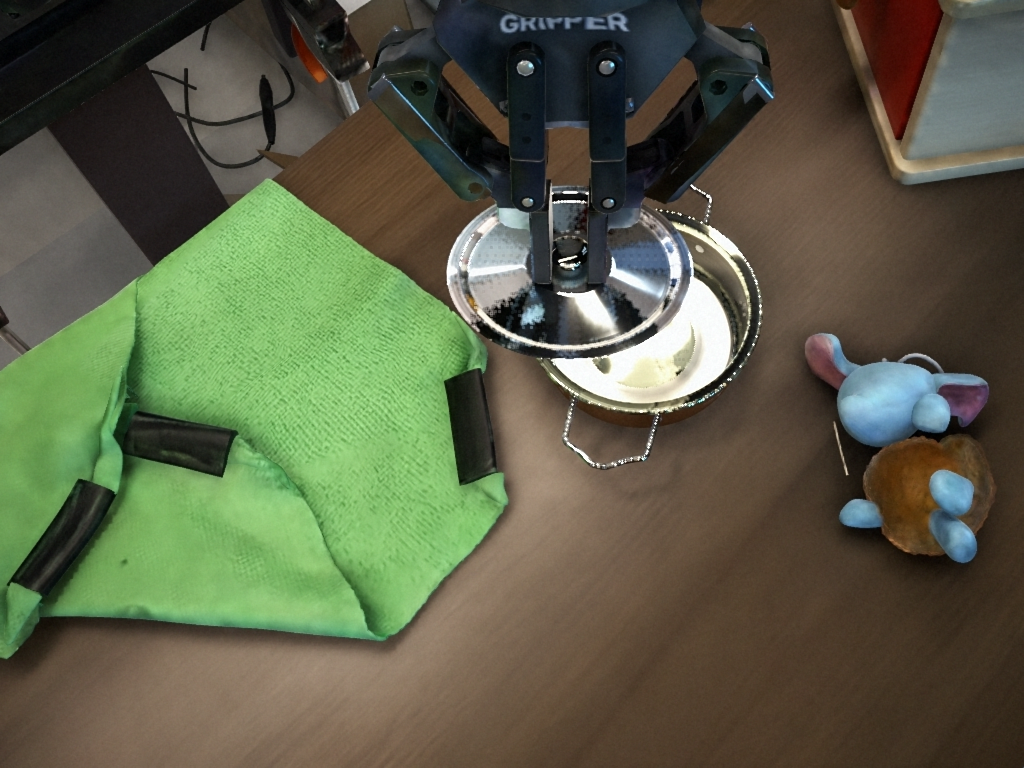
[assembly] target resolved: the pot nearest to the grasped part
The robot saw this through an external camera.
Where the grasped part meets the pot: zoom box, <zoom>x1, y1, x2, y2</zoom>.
<zoom>300, 40, 920, 660</zoom>
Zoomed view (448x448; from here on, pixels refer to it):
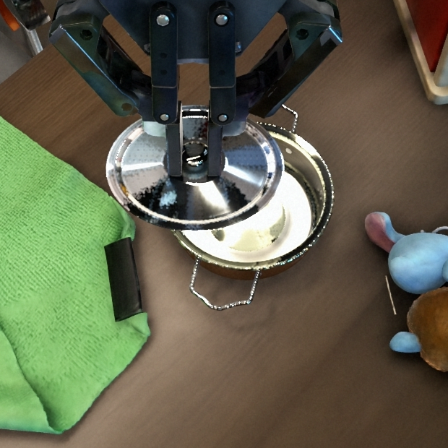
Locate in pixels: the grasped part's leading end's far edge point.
(193, 108)
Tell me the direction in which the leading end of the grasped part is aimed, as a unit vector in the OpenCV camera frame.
[0.04, 0.62, 0.78]
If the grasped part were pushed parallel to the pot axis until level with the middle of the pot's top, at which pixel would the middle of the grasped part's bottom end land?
(196, 189)
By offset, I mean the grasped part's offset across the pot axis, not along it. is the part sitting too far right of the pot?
no
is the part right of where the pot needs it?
no
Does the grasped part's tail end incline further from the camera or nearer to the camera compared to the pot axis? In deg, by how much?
further, 12°
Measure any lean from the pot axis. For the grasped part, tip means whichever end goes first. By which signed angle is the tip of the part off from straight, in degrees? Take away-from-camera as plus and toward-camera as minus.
-12°
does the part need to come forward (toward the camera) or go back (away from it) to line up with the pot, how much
forward, 3 mm
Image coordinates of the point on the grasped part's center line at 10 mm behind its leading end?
(194, 153)
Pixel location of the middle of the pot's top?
(246, 191)
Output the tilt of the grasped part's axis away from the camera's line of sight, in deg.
45°
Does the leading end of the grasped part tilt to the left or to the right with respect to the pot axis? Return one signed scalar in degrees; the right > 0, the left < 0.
-3
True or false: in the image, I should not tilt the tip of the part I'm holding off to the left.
True
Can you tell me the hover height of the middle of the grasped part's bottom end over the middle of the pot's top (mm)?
25 mm
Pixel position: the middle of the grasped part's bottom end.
(194, 166)
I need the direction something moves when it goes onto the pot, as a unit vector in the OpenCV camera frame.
[0.10, 0.44, 0.89]
